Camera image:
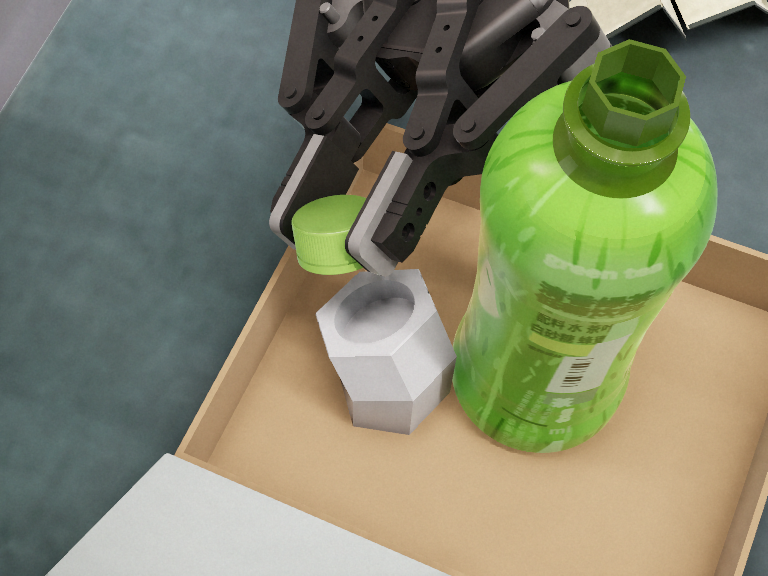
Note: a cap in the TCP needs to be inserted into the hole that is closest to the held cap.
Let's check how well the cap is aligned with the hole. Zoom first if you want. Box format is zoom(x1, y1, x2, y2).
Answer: zoom(250, 180, 480, 410)
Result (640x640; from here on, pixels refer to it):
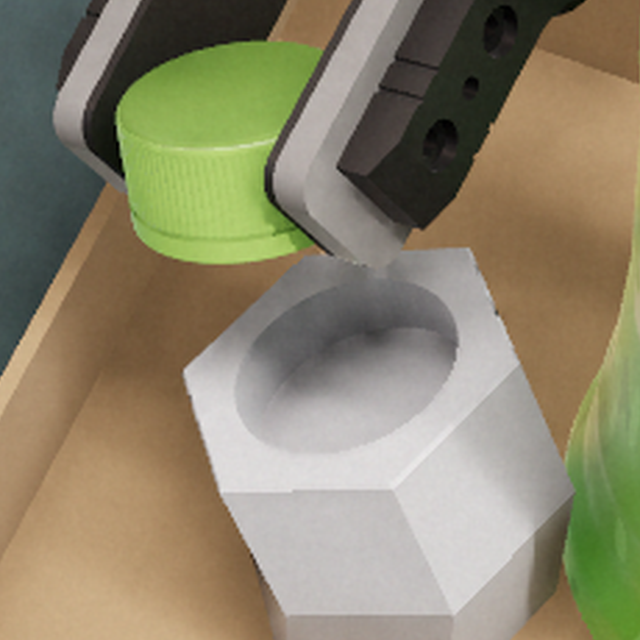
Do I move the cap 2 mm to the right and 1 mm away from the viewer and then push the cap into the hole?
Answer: No. Tilt the cap's tail end 14° to the left and 10° toward the viewer, pivoting on its leading end. Then make that move, and push it straight in.
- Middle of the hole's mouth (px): [345, 365]
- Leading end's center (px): [252, 203]
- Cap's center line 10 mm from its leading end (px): [240, 132]
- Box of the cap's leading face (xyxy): [133, 146, 372, 264]
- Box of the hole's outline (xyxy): [234, 279, 458, 454]
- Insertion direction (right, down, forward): [0.32, 0.68, 0.66]
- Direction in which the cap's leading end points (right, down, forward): [0.14, 0.86, 0.49]
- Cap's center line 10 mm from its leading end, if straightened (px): [225, 146]
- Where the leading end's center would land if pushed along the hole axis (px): [336, 375]
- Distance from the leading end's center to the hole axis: 2 mm
